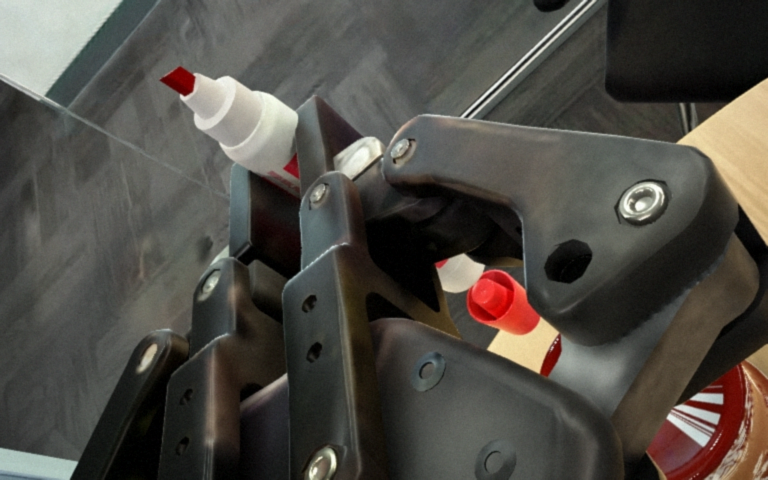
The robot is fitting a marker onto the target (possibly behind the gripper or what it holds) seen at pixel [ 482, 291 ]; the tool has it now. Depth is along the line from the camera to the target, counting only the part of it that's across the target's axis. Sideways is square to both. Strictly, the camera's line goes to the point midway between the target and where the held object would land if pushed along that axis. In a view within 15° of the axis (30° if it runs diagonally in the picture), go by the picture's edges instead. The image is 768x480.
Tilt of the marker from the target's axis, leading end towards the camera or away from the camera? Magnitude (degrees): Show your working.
Leading end at x=460, y=265
50 mm back along its center line: x=360, y=199
If it were straight, that would be at x=358, y=199
The difference has a component of 1.9 px towards the camera
At about 2.53 px/mm, that's 1.9 / 2.53 = 0.8 mm
Its rear end leans asin(0.8 / 50) = 1° that way, so its leading end points away from the camera
Answer: away, 1°
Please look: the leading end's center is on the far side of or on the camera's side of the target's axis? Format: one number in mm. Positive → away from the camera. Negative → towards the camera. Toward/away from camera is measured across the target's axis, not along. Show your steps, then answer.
Leading end at x=460, y=265, target at x=482, y=291
Gap along the axis ≈ 18.7 mm
Pushed straight on, it lands at x=490, y=285
Its miss has a component of 4.2 px towards the camera
Scale that way ≈ 2.47 px/mm
Offset = 4.2 / 2.47 = 1.7 mm
Answer: -1.7
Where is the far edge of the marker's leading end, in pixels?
x=441, y=253
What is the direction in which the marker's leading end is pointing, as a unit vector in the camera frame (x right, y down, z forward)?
[0.60, 0.37, 0.71]
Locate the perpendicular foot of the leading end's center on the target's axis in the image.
x=451, y=271
